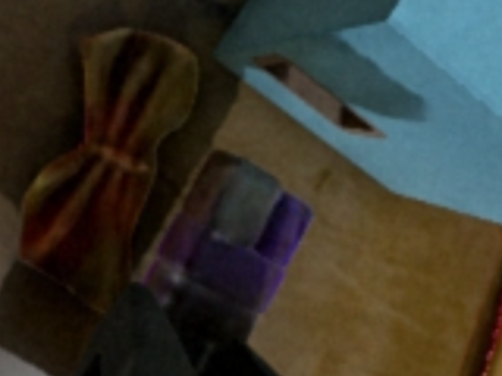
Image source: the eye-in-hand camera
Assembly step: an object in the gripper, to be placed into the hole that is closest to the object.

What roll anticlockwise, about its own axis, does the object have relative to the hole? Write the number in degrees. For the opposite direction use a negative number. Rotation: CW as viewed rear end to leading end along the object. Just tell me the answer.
-12
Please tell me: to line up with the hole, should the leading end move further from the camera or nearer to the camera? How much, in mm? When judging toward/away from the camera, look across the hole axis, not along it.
Hard to tell from this view: probably between 0.0 mm and 11.0 mm further. I'd look again from closer, or from another side.
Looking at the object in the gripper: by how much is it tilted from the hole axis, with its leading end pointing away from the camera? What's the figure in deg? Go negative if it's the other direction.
-1
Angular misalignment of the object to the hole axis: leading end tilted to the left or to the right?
left
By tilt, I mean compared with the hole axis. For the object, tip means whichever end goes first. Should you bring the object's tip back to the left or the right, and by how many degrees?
The right, 4°
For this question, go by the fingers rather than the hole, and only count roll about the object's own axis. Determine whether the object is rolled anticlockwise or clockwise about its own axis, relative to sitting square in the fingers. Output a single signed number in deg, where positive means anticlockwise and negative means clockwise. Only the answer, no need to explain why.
-11
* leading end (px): (266, 174)
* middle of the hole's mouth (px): (316, 97)
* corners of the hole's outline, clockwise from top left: (259, 65), (288, 62), (378, 132), (340, 127)
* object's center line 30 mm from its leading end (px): (190, 315)
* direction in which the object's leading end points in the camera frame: [0.49, -0.86, 0.14]
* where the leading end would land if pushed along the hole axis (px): (318, 92)
